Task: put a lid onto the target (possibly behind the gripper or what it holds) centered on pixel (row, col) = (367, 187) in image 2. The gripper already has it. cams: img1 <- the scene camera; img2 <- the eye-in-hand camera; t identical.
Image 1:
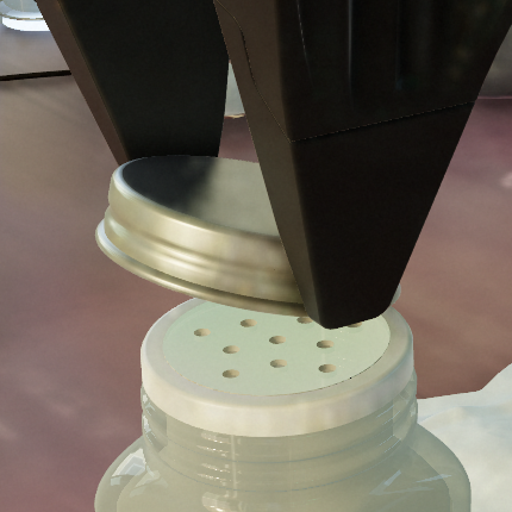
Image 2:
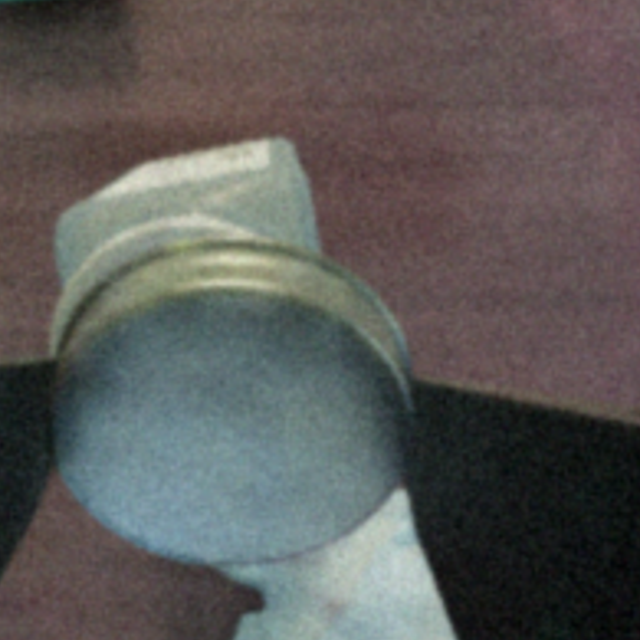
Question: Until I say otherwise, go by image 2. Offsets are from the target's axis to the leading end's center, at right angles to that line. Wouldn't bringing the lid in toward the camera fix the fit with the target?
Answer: No

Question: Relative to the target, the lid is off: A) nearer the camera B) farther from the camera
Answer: A

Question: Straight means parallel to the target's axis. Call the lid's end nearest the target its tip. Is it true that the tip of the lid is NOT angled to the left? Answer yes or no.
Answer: no

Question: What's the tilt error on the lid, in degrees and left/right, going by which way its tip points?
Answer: 3° left

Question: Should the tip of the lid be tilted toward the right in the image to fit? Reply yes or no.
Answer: yes

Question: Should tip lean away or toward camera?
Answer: away

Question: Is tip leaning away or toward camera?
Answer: toward

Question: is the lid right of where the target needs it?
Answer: yes

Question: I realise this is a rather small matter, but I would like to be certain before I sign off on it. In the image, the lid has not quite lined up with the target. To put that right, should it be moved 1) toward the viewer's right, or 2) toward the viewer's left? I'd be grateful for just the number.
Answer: 2

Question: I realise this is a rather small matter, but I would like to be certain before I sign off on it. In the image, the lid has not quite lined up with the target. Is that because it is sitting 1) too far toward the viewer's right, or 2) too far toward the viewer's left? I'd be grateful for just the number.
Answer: 1
